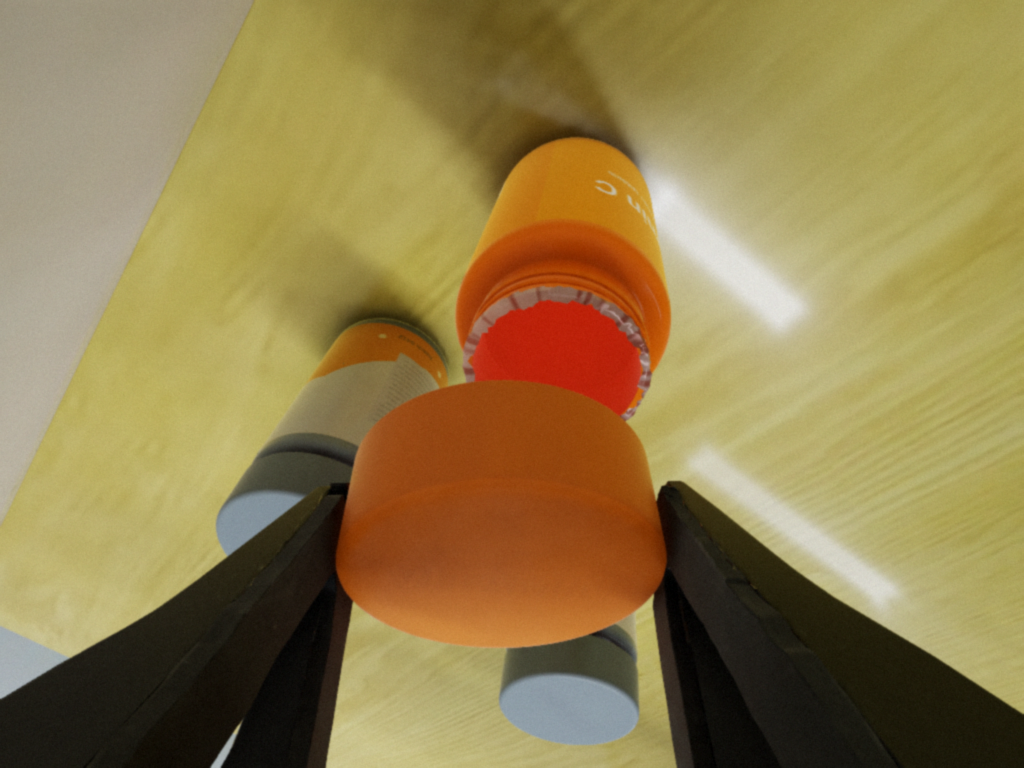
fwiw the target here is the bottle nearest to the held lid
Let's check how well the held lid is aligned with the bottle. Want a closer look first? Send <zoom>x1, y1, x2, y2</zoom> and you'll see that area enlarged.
<zoom>220, 150, 760, 690</zoom>
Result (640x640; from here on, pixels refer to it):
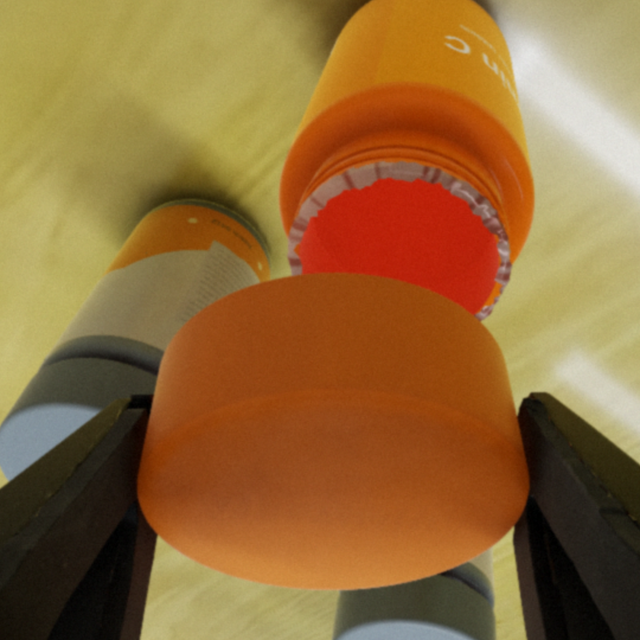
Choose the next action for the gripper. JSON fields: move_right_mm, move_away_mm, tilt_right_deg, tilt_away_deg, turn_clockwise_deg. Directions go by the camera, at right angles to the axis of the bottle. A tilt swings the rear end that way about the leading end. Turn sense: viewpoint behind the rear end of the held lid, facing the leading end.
{"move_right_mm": 6.9, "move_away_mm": -2.3, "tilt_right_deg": -9, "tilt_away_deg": -7, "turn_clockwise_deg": 0}
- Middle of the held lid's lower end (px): (333, 395)
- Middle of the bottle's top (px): (397, 265)
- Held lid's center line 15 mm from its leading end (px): (334, 488)
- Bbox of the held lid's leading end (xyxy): [159, 271, 507, 483]
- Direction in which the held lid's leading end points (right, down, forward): [-0.02, -0.69, 0.72]
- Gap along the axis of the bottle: 32.0 mm
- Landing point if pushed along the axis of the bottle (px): (358, 269)
